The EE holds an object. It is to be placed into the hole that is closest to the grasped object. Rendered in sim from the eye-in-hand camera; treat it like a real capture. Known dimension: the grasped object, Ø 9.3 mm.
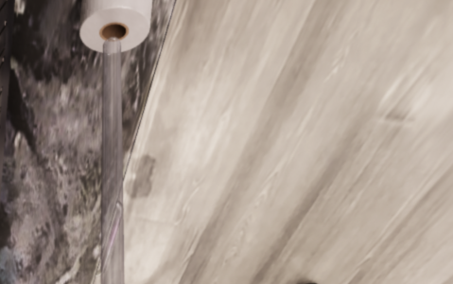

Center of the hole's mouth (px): (114, 32)
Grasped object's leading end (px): (111, 46)
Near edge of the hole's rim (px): (114, 24)
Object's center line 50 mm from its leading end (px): (111, 112)
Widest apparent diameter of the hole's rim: 24 px
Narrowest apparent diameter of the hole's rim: 16 px
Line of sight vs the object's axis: 32°
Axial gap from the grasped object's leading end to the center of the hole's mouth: 7.2 mm
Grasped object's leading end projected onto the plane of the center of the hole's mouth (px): (113, 31)
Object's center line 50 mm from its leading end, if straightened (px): (103, 144)
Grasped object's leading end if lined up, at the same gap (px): (112, 46)
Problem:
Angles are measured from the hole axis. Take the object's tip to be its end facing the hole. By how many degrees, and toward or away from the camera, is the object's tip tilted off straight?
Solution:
27 degrees, away from the camera.
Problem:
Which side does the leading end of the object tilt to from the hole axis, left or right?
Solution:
Left
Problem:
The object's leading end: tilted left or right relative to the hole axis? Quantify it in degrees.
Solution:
Left, 3°
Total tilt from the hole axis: 28°
